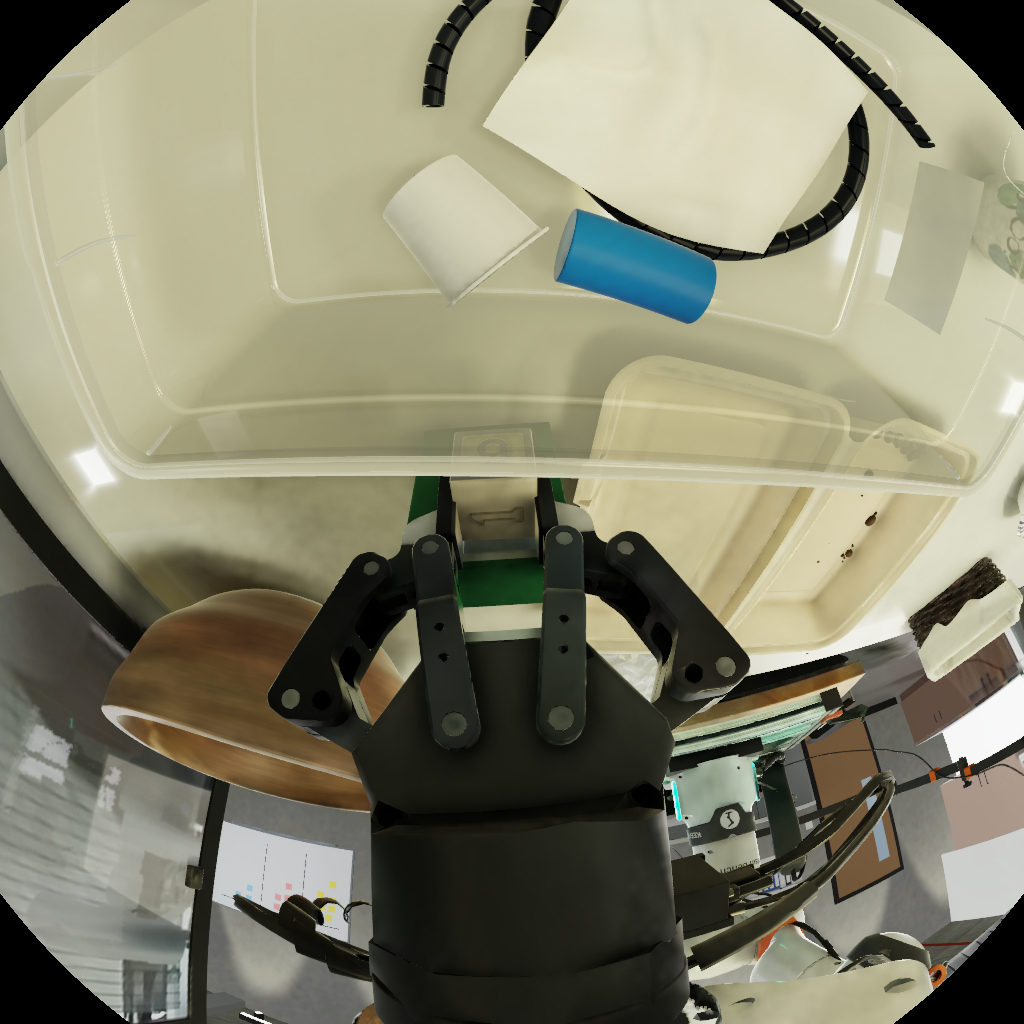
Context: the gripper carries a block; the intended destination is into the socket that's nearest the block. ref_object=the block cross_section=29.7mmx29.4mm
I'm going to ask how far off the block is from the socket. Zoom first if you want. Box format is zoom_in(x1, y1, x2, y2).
zoom_in(450, 430, 600, 580)
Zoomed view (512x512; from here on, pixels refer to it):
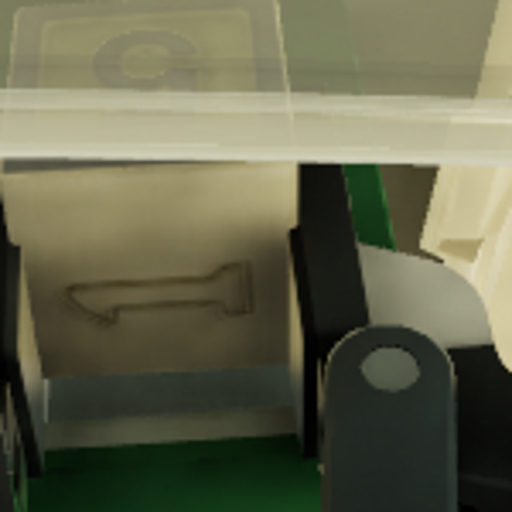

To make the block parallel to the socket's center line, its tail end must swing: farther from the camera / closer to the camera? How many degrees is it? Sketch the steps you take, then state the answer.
Leading end at (163, 281)
10 mm back along its center line: (158, 218)
If it were straight, that would be at (157, 217)
The difference has a component of 0.6 px closer to the camera
At about 5.89 px/mm, that's 0.6 / 5.89 = 0.1 mm
Its tail end leans asin(0.1 / 10) = 1° that way, so its leading end points farther from the camera
So: 1° farther

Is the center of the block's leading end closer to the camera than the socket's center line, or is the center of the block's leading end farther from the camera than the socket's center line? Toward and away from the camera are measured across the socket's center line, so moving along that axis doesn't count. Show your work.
Leading end at (163, 281), socket at (163, 310)
Gap along the axis ≈ 3.1 mm
Pushed straight in, it lands at (165, 300)
Its miss has a component of 10.4 px farther from the camera
Scale that way ≈ 5.97 px/mm
Offset = 10.4 / 5.97 = 1.7 mm
So: Farther

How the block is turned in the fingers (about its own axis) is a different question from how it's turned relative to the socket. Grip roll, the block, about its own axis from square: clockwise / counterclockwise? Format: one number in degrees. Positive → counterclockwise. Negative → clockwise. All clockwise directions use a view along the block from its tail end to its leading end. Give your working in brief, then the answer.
Across its leading end, its midline runs from (39, 288) to (288, 274)
Square in the fingers, that would run from (39, 290) to (288, 272)
So it's rolled about 1° clockwise
So: -1

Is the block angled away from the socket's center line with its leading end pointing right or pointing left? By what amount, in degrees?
0°

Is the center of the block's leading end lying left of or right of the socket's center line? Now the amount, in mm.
0.3 mm right
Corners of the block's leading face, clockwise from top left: (44, 204), (279, 190), (298, 368), (34, 382)
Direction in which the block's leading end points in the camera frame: [0.04, 0.71, 0.70]
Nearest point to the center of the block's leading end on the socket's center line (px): (161, 291)
